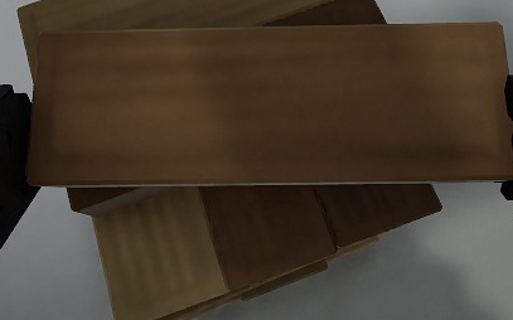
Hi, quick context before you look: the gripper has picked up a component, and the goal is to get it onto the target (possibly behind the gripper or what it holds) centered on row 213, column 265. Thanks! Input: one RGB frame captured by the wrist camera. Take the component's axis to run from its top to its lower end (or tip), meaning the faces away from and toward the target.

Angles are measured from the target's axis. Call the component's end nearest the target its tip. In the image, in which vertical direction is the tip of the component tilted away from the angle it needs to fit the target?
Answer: Up

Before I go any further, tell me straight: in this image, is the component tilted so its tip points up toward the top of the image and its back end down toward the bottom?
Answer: Yes

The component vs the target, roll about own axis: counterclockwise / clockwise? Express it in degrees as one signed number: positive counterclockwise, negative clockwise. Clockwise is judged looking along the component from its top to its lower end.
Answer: -19.4

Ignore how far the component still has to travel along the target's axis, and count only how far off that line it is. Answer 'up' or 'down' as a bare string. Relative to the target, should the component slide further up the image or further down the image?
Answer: down

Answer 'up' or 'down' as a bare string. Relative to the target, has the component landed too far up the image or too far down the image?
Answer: up

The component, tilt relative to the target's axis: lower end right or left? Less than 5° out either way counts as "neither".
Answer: neither

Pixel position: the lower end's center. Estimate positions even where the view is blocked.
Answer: [267, 116]

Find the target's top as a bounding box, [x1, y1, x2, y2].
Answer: [194, 141, 342, 293]

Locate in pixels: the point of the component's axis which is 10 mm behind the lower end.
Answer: [268, 105]

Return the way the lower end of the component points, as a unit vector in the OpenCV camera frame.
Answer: [0.03, 0.23, 0.97]

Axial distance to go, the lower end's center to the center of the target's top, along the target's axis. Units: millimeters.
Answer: Hard to tell from nearly end-on: probably 20 to 31 mm. A side view would settle it.

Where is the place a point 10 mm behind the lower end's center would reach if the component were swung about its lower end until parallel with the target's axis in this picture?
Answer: [267, 97]

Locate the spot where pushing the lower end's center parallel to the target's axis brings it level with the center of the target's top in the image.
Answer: [267, 146]

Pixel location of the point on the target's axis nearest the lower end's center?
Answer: [265, 200]
